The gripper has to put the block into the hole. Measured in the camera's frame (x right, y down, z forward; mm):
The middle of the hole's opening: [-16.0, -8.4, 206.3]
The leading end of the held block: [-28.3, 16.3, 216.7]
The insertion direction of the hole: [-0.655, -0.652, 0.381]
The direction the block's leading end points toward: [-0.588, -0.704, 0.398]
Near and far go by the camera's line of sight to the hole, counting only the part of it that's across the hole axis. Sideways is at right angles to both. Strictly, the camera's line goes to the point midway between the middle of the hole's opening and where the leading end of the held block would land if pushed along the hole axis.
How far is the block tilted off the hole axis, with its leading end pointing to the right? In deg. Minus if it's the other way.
+5

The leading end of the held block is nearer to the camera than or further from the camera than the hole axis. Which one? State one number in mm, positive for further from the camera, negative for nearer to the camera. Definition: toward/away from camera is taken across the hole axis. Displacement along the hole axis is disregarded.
+15.4

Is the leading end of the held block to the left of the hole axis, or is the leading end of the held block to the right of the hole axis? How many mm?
24.8 mm left
